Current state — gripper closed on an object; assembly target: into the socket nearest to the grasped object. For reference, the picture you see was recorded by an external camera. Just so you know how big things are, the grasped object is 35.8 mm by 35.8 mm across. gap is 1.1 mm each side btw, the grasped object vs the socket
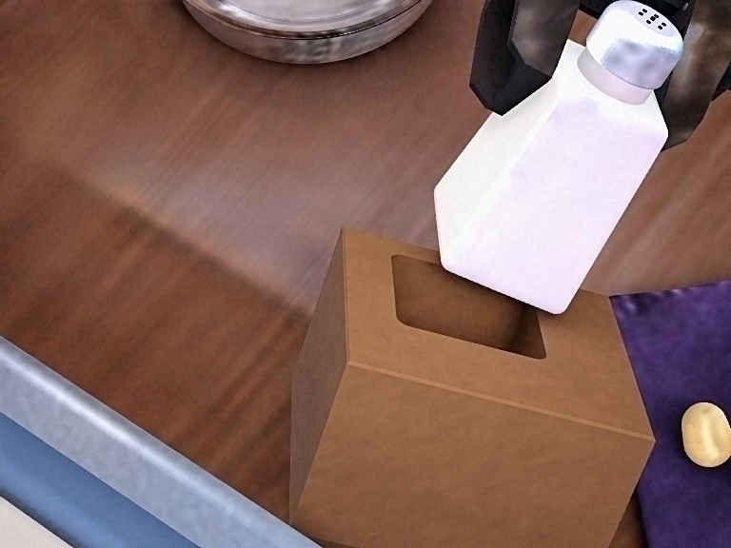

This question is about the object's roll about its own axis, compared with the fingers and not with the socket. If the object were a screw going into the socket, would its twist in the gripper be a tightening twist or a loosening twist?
It would be a loosening twist of 6.6 degrees.
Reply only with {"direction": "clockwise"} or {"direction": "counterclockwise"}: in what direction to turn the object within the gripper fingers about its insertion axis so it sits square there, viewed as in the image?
{"direction": "clockwise"}
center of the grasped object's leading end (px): (494, 255)
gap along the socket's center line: 6.2 mm
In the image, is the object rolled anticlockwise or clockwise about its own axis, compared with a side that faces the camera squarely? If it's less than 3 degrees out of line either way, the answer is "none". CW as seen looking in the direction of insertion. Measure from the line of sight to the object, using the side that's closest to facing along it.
anticlockwise
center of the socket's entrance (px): (466, 305)
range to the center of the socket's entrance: 43.1 cm
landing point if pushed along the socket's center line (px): (486, 276)
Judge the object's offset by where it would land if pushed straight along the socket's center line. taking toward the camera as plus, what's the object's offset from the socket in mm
-20.7 mm
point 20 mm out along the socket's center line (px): (493, 235)
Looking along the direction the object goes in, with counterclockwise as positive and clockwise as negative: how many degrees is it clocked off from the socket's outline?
3.6°
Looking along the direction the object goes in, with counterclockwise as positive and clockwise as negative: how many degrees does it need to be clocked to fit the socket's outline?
-3.6°
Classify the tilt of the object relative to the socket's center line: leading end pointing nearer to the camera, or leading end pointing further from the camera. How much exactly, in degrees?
further, 5.7 degrees
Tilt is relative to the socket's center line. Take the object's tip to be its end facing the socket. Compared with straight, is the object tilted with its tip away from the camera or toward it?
It's tilted with its tip away from the camera.
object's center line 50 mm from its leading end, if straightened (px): (560, 79)
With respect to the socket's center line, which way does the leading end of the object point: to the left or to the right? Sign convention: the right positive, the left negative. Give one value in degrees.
-11.6
